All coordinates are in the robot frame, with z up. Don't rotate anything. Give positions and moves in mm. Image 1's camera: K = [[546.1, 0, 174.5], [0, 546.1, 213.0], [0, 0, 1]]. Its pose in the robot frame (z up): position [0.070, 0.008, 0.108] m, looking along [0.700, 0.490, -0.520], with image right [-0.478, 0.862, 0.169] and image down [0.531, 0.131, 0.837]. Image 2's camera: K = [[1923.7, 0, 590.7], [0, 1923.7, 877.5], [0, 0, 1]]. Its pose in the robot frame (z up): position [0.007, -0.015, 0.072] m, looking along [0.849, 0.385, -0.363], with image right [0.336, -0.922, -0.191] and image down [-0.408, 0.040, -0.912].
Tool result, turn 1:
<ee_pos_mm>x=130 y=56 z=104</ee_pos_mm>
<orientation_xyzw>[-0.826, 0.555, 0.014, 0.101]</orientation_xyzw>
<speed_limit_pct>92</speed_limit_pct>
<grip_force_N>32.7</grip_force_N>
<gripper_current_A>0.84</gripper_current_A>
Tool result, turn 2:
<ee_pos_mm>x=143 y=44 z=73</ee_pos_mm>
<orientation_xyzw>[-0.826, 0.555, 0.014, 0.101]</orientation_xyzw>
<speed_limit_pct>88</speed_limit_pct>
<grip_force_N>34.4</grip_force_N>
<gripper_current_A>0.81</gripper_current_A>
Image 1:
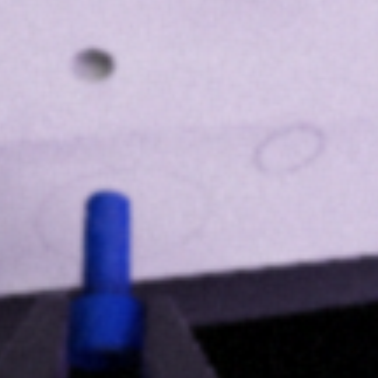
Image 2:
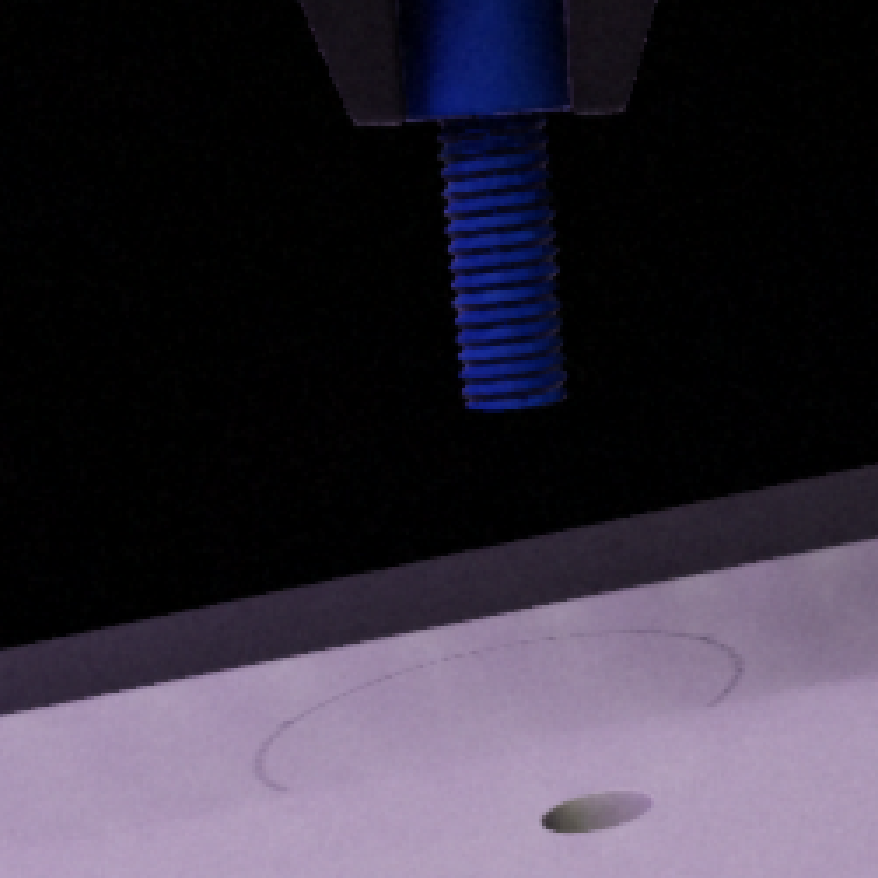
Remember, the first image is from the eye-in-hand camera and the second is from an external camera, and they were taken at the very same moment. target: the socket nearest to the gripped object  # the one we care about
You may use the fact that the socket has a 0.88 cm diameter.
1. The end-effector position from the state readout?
x=143 y=44 z=73
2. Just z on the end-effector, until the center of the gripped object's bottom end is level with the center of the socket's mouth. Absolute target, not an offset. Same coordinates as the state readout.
x=143 y=44 z=40
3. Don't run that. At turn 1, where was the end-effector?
x=130 y=56 z=104
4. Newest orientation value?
[-0.826, 0.555, 0.014, 0.101]
